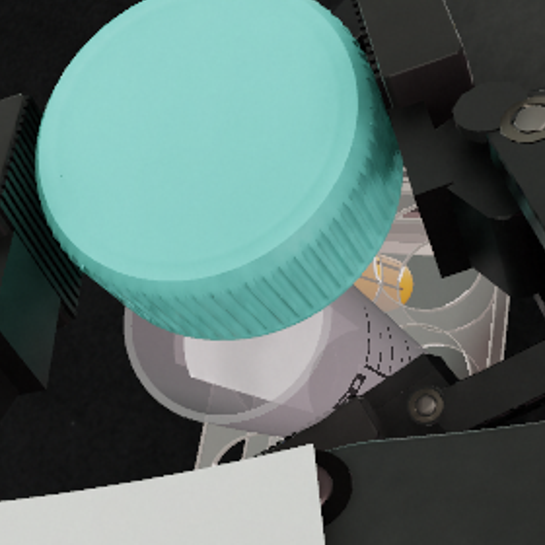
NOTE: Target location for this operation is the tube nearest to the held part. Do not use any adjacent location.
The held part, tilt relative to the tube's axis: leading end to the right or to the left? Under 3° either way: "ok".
ok

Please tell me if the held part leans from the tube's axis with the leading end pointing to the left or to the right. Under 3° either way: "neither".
neither

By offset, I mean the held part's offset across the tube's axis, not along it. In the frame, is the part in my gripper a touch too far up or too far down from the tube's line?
up

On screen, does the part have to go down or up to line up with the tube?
Down

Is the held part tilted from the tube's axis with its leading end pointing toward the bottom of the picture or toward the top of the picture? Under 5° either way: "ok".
ok

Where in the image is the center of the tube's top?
(223, 315)

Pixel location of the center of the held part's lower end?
(236, 179)

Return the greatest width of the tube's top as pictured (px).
220

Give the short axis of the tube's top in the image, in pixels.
201

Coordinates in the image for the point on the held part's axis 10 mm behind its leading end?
(203, 137)

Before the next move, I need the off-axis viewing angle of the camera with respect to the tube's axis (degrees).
24

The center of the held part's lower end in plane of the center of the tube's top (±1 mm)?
No

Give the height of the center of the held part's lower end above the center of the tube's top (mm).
25

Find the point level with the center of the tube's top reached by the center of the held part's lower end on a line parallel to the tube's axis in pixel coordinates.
(305, 244)

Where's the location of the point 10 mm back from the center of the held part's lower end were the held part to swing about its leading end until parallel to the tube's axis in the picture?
(199, 144)
